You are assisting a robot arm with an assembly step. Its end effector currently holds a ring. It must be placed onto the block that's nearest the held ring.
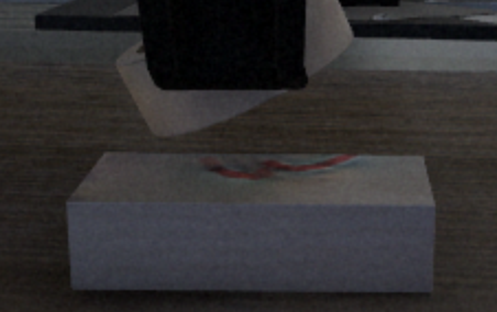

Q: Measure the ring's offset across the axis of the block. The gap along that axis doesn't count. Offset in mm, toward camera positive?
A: -15.7 mm
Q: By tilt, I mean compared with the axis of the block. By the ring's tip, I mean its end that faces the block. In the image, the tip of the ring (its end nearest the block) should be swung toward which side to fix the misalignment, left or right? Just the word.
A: left
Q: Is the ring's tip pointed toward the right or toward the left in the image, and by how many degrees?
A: Toward the right, 25°
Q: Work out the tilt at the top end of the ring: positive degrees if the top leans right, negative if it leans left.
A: -25°
